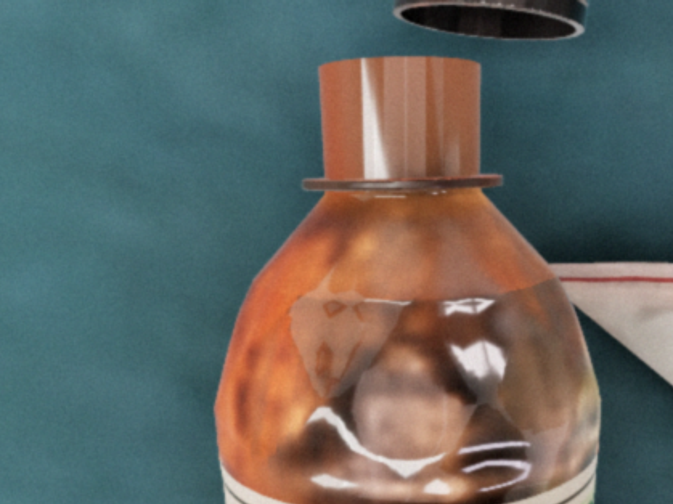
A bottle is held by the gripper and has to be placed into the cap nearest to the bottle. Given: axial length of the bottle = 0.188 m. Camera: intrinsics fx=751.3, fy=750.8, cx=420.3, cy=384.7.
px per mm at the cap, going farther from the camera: 1.1
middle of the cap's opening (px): (487, 23)
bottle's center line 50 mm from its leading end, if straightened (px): (374, 374)
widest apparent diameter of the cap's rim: 176 px
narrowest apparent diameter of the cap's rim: 30 px
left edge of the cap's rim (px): (400, 14)
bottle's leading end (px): (399, 67)
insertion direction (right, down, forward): [0.10, -0.95, -0.30]
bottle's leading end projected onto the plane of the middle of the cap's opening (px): (404, 12)
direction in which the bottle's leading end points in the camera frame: [-0.02, -0.96, -0.29]
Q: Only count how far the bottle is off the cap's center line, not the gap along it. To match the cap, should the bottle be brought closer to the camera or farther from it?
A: Farther
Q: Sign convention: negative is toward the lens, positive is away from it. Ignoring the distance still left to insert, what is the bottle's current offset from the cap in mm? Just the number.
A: -3
